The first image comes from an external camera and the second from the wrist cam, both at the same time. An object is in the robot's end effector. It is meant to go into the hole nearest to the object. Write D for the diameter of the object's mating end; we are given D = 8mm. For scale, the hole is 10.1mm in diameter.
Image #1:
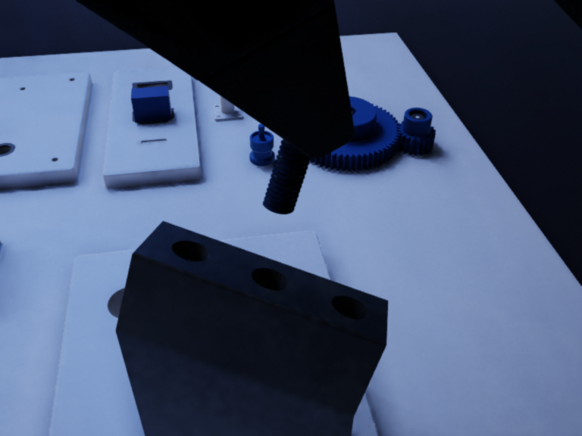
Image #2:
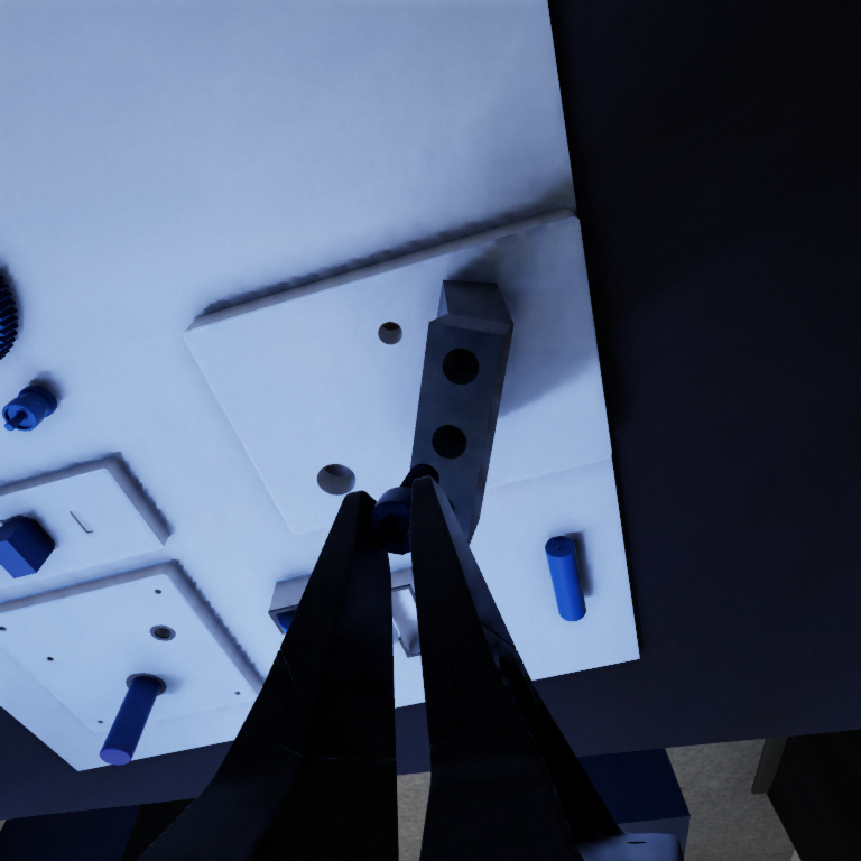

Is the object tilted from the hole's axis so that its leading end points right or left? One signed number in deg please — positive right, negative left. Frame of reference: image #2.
-3

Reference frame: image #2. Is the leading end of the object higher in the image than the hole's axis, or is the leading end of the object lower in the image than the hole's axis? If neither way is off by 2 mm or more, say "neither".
lower

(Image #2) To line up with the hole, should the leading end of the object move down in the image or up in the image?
up
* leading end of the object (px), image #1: (278, 206)
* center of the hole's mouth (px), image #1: (270, 278)
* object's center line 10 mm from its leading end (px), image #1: (289, 171)
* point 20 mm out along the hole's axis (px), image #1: (292, 212)
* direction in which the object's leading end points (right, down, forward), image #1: [-0.28, 0.85, 0.45]
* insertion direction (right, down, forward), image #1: [-0.29, 0.86, 0.41]
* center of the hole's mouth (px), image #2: (449, 442)
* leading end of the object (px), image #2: (424, 477)
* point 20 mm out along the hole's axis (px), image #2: (432, 466)
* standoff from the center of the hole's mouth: 19.4 mm
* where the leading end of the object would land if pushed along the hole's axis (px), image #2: (441, 453)
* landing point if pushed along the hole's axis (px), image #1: (257, 270)
